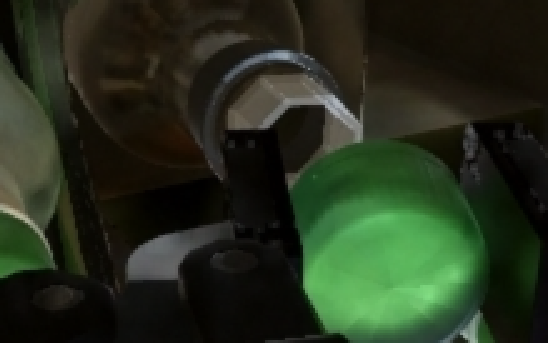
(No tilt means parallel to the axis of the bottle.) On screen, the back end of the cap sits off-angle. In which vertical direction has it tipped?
Down
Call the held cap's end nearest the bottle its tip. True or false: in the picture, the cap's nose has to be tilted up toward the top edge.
False
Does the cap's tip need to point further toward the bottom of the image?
Yes
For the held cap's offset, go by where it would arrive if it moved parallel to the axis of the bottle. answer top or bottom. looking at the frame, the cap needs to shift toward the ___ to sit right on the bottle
bottom
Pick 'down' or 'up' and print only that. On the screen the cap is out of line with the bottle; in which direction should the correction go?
down
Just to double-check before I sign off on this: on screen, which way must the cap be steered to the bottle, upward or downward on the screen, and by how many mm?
Downward, 1 mm
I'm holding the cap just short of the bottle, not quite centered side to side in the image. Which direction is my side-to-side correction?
Rightward.
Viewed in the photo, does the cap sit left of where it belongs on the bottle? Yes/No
Yes
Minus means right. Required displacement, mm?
-3 mm
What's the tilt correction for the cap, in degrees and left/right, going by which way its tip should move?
14° left
